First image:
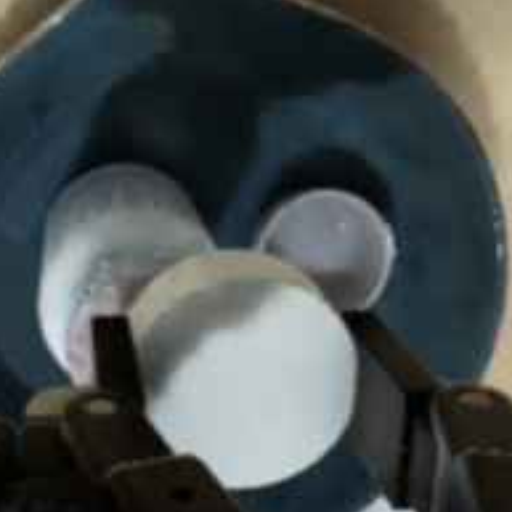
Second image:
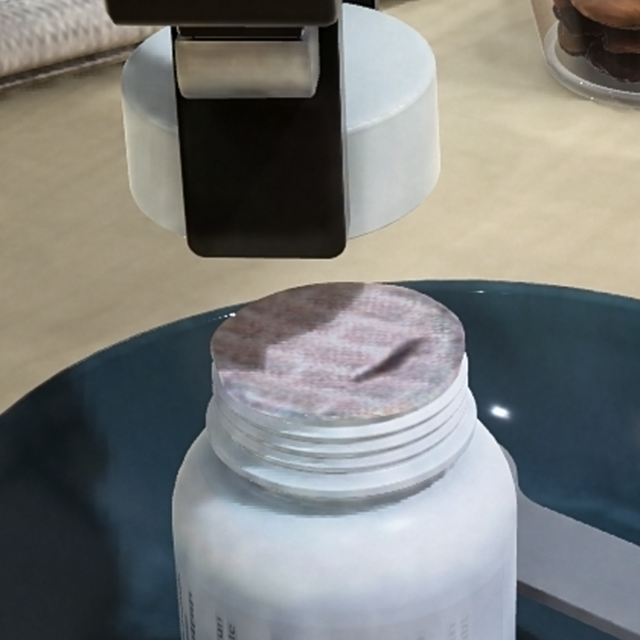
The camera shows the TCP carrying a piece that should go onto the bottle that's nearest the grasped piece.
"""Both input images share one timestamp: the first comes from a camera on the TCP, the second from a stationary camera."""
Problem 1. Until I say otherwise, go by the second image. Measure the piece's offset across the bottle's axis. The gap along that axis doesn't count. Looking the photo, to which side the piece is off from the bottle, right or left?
Left
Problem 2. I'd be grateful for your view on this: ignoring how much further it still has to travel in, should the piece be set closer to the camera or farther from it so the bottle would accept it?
closer
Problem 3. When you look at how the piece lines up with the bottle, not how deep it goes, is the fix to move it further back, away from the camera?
No
